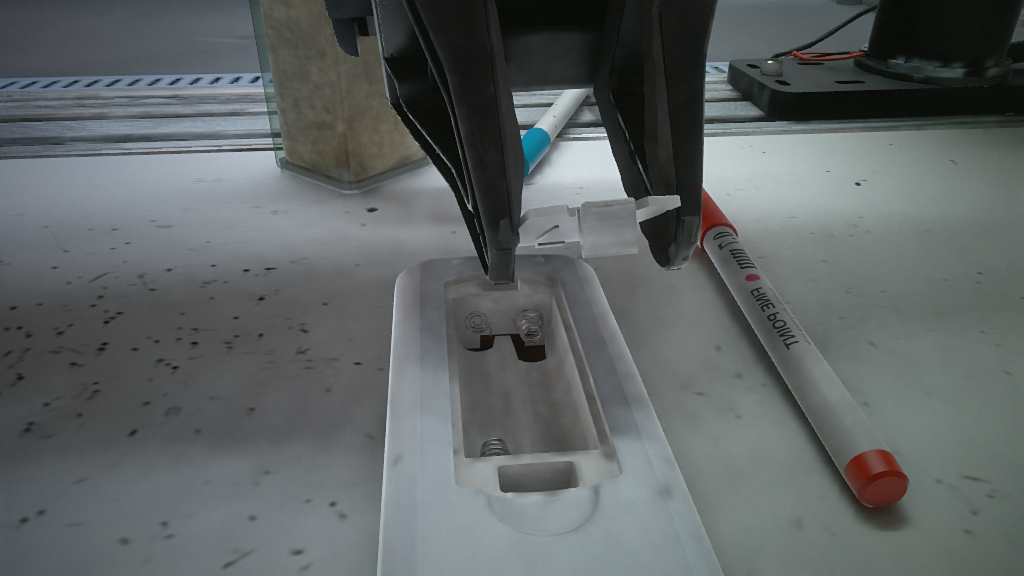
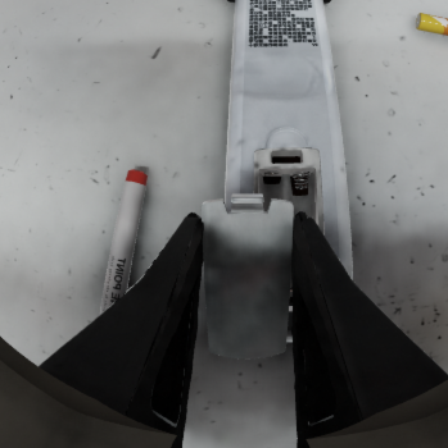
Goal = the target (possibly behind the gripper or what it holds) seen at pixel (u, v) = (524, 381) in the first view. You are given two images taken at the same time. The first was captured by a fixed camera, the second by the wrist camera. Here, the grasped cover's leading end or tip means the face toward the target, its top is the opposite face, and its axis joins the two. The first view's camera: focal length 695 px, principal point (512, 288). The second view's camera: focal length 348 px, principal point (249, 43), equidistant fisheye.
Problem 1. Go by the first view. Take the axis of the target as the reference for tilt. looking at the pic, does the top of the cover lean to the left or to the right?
left

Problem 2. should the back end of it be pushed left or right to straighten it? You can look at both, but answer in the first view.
right

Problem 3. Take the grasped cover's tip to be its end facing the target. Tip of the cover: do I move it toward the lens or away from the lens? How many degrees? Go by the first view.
Away from the lens, 30°

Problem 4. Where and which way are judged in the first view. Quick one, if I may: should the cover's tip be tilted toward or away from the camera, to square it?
Away

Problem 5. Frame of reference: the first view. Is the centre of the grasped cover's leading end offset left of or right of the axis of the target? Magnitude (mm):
right, 13 mm

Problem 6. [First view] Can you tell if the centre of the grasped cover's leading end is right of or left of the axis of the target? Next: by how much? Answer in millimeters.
right, 13 mm

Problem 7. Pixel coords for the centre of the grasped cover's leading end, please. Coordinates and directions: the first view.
(610, 255)

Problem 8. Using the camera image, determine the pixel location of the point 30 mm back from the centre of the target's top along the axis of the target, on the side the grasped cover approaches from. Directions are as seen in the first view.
(526, 227)

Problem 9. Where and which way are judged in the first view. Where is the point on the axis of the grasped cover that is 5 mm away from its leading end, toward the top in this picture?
(607, 224)

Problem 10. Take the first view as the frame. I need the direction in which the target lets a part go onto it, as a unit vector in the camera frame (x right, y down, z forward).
[-0.01, 0.87, 0.49]

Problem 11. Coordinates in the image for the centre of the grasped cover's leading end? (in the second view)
(247, 195)

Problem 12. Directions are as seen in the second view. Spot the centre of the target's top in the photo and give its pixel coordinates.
(286, 212)

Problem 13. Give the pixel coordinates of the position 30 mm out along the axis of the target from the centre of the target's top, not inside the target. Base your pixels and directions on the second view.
(294, 198)

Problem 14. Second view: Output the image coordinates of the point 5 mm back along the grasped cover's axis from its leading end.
(247, 201)

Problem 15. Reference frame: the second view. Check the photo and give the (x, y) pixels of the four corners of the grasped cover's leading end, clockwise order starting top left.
(232, 192), (262, 192), (262, 199), (232, 199)

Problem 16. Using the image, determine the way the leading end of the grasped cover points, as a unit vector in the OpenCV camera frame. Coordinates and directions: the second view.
[-0.02, 0.09, 1.00]

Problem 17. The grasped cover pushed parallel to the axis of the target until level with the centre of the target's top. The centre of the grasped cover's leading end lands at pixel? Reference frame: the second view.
(249, 208)

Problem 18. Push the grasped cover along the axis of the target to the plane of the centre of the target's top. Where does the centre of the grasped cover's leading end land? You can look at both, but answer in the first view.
(599, 381)

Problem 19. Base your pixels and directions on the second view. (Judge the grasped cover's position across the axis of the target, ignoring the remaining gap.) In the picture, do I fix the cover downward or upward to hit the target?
Fix it downward in the picture.

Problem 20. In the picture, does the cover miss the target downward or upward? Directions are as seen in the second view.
It misses upward in the picture.
